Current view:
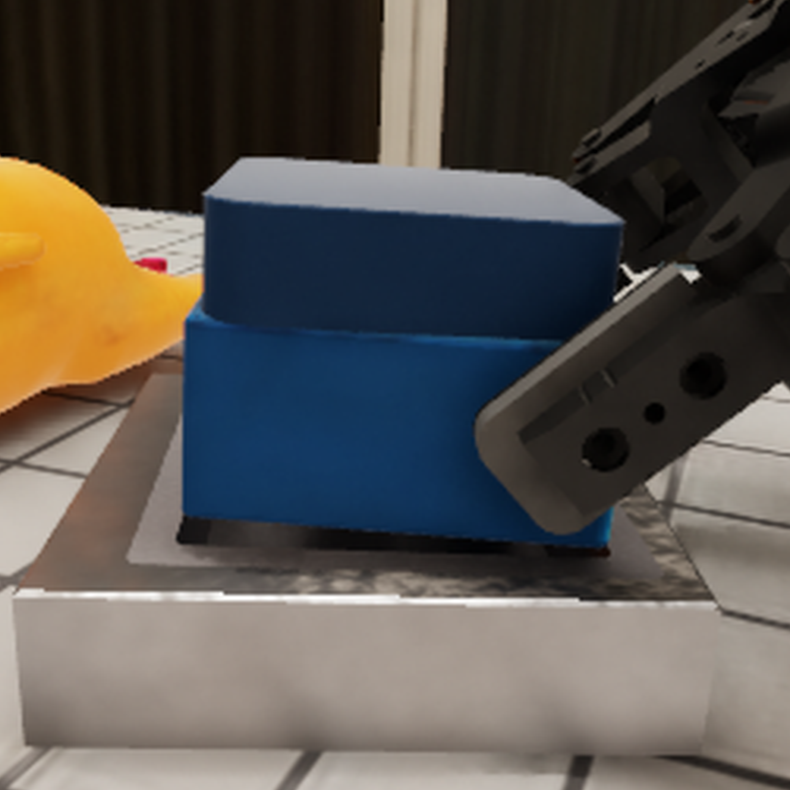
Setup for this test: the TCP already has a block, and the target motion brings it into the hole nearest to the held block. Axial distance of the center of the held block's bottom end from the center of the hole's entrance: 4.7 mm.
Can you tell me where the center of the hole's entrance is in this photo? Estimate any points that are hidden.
x=384, y=466
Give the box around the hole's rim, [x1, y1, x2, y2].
[160, 400, 610, 557]
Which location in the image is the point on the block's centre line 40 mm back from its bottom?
x=406, y=240
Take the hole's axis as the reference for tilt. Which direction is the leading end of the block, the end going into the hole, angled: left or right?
left
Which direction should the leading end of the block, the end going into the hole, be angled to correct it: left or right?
right
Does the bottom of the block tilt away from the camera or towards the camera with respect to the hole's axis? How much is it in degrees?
towards, 1°
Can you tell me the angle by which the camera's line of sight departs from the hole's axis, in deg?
67°
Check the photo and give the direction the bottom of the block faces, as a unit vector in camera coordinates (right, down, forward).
[-0.07, 0.96, 0.28]
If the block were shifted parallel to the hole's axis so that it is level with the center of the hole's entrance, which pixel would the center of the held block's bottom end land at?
x=389, y=481
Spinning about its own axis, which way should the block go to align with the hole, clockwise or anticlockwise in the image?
It should go anticlockwise.
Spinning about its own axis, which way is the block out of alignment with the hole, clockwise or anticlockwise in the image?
It's out clockwise.
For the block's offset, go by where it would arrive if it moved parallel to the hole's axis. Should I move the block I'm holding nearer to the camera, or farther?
I should move it farther.
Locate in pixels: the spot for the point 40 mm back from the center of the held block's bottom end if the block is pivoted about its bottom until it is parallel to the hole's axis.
x=398, y=240
